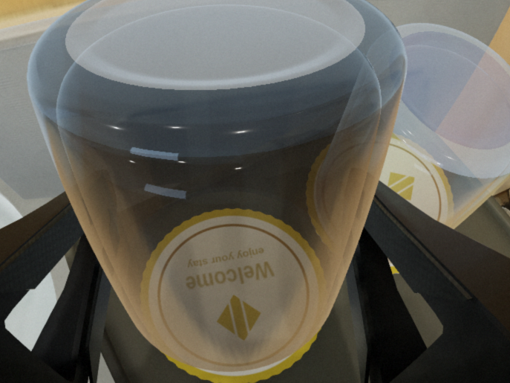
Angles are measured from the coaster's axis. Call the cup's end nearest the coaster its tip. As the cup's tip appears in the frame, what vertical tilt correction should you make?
Tip tilted up

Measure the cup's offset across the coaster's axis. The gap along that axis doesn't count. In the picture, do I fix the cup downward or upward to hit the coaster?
Fix it downward in the picture.
